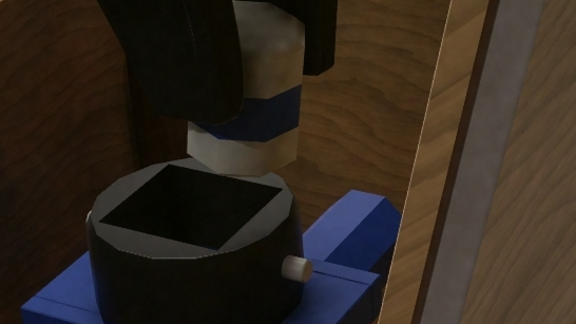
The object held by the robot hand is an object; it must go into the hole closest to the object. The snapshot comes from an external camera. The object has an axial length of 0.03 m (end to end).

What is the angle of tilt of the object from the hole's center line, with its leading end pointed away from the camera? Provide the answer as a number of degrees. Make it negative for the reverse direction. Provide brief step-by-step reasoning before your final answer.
If it were straight, the object would be seen about 62° from end-on
It's seen about 56° from end-on
Its back end leans 62 - 56 = 6° nearer to the camera, so its leading end points further from the camera
Answer: 6
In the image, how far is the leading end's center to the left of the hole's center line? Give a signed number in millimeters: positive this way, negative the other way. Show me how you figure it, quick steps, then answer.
Leading end at (242, 151), hole at (191, 205)
Gap along the axis ≈ 18.3 mm
Pushed straight in, it lands at (248, 228)
Its miss has a component of 54.6 px to the right
Scale that way ≈ 4.69 px/mm
Offset = 54.6 / 4.69 = 11.6 mm
Answer: -11.6
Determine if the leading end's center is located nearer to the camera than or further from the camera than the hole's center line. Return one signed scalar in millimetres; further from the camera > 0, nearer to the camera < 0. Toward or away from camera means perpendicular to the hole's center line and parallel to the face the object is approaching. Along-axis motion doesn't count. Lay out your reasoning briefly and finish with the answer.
Leading end at (242, 151), hole at (191, 205)
Gap along the axis ≈ 18.3 mm
Pushed straight in, it lands at (248, 228)
Its miss has a component of 28.8 px nearer to the camera
Scale that way ≈ 2.35 px/mm
Offset = 28.8 / 2.35 = 12.3 mm
Answer: -12.3
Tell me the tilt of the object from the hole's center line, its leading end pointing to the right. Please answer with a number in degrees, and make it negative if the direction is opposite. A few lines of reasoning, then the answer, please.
Leading end at (242, 151)
30 mm back along its center line: (248, 23)
If it were straight, that would be at (230, 16)
The difference has a component of 17.8 px to the right
At about 5.13 px/mm, that's 17.8 / 5.13 = 3.5 mm
Its back end leans asin(3.5 / 30) = 7° that way, so its leading end points to the left
Answer: -7
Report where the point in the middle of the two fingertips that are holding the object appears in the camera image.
(249, 84)
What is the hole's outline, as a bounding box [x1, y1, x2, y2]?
[97, 163, 284, 251]
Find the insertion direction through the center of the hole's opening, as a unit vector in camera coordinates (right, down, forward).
[0.06, 0.87, 0.48]
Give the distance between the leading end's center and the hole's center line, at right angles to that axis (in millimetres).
16.9 mm
